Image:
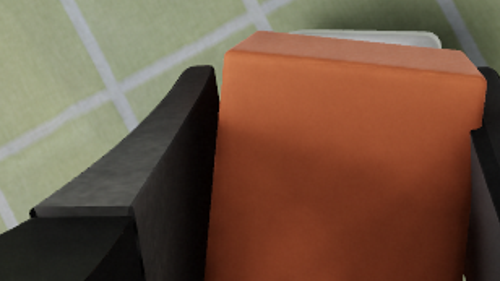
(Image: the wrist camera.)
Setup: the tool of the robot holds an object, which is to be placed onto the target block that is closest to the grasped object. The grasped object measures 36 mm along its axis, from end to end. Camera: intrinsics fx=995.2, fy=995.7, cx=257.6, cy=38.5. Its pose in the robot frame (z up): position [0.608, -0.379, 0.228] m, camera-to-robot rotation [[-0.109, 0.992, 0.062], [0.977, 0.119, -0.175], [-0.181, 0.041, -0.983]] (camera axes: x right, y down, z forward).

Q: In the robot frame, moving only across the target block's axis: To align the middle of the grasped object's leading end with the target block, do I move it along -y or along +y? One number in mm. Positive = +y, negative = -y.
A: -2.1
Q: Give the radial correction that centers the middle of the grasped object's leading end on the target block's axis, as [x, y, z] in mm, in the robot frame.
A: [-0.6, -2.1, 0.0]
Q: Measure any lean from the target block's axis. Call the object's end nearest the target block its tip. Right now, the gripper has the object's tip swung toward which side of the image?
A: Left
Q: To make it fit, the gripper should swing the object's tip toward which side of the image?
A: Right
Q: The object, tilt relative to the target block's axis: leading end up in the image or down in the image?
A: Up
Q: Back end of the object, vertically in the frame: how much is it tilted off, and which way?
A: 2.5°, down
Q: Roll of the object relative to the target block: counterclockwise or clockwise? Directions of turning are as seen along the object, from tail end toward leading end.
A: Clockwise
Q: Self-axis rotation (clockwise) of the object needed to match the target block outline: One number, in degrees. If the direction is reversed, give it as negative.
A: -4.6
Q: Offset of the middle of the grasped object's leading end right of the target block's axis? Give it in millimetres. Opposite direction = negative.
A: 2.0
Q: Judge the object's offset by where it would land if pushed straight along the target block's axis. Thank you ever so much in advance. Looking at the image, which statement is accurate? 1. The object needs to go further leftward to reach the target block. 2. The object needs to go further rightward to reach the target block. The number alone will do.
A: 1
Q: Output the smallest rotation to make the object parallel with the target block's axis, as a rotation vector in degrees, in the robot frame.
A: [4, -2, 0]
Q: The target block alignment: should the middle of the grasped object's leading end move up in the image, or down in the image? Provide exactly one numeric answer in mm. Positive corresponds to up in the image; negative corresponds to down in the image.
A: 0.8
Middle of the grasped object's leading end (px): (348, 143)
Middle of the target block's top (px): (353, 115)
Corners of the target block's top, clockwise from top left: (275, 35), (437, 39), (433, 196), (272, 188)
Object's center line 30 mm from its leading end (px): (343, 183)
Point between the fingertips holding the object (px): (343, 130)
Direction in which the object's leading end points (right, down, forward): [0.11, -0.09, 0.99]
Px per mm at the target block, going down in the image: 4.9
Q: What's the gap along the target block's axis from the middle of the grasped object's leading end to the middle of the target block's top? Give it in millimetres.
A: Unclear from nearly end-on: roughly 27 to 48 mm. A look from the side would help.
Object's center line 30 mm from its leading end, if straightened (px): (328, 174)
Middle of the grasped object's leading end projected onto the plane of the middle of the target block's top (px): (363, 119)
